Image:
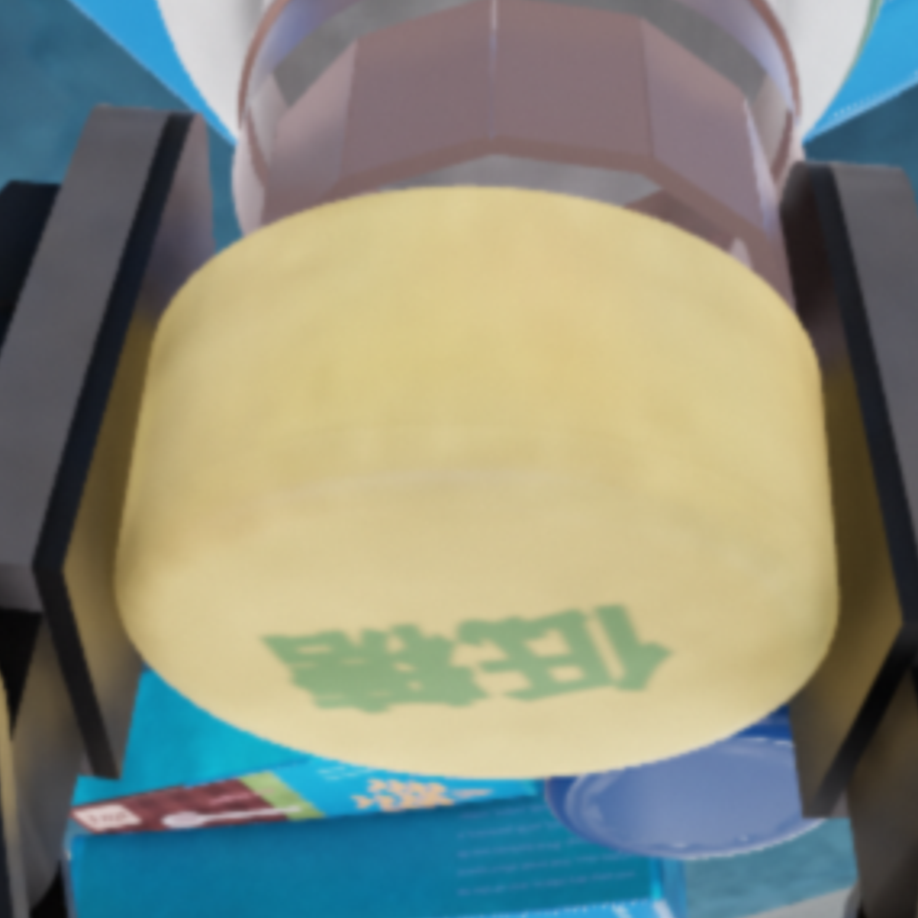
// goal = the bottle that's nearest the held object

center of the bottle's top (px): (519, 348)
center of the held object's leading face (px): (483, 407)
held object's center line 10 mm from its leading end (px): (477, 553)
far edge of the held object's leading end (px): (487, 565)
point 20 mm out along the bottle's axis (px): (521, 621)
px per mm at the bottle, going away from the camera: 10.8
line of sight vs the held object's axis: 56°
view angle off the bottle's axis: 48°
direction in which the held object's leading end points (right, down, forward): [-0.01, -0.80, 0.59]
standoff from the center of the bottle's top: 5 mm
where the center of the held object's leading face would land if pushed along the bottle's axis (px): (484, 350)
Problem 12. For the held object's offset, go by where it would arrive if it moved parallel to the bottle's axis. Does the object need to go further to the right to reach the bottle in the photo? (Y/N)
Y
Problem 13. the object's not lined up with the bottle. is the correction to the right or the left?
to the right
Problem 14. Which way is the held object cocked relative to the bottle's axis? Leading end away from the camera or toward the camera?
toward
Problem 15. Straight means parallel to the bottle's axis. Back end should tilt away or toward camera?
toward
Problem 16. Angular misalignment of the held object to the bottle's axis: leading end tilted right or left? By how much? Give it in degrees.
1° right
